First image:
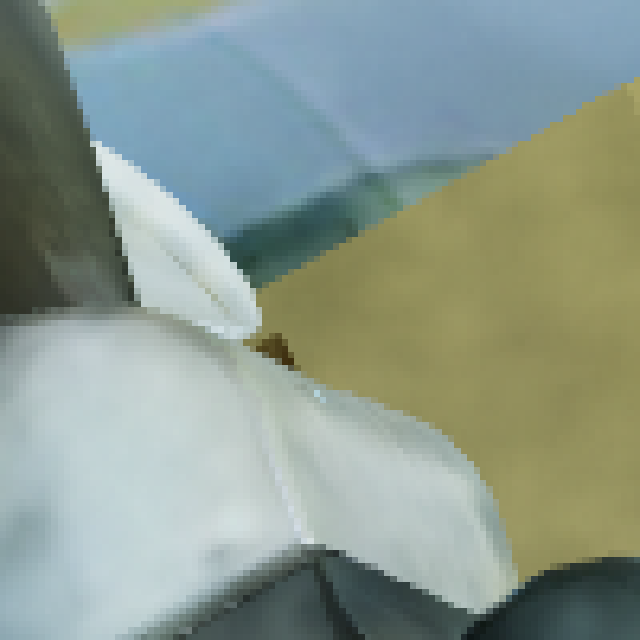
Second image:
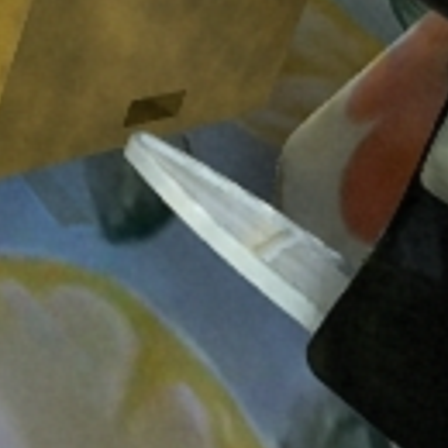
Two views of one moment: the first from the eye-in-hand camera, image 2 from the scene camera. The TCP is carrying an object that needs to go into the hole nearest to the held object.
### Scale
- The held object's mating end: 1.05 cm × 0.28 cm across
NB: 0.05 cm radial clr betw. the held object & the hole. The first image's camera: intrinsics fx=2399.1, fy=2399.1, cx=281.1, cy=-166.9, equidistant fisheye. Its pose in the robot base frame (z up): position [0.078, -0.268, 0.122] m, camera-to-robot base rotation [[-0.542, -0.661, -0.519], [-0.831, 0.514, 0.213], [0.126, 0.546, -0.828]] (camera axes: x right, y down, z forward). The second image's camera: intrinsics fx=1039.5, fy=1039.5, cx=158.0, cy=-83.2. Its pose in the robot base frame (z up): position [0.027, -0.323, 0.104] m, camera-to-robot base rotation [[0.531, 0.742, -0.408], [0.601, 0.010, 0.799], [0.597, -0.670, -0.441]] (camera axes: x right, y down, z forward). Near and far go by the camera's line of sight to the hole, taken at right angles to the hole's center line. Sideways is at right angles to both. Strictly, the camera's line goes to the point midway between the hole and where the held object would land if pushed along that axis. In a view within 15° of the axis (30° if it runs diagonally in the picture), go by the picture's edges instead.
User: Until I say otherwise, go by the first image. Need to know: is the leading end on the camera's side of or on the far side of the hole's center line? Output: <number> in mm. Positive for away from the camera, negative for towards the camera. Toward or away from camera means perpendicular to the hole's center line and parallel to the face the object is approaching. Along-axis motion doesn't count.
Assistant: -0.2
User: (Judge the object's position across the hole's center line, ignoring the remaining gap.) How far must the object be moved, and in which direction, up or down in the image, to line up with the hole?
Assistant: 5.1 mm down
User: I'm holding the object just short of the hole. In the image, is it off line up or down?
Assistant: up
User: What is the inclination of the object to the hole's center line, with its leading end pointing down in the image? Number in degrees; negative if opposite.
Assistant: 0
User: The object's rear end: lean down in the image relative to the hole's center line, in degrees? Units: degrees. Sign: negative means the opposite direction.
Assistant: 0
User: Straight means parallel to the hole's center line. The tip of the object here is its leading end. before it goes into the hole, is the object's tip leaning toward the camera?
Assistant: yes
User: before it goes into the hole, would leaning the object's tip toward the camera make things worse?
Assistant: yes
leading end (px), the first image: [238, 320]
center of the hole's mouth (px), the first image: [206, 406]
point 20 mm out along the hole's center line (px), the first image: [12, 333]
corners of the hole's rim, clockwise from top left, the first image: [111, 422], [281, 330], [304, 390], [132, 481]
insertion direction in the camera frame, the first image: [0.44, 0.38, 0.81]
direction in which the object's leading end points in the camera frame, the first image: [0.52, 0.40, 0.76]
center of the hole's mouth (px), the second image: [155, 108]
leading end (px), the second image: [130, 139]
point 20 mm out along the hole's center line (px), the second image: [284, 197]
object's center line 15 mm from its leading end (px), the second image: [226, 214]
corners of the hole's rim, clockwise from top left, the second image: [131, 101], [187, 89], [177, 115], [121, 128]
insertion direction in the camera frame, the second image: [-0.73, -0.40, 0.55]
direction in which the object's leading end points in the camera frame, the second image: [-0.74, -0.47, 0.48]
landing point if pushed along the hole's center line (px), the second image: [127, 137]
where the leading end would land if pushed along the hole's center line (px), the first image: [243, 322]
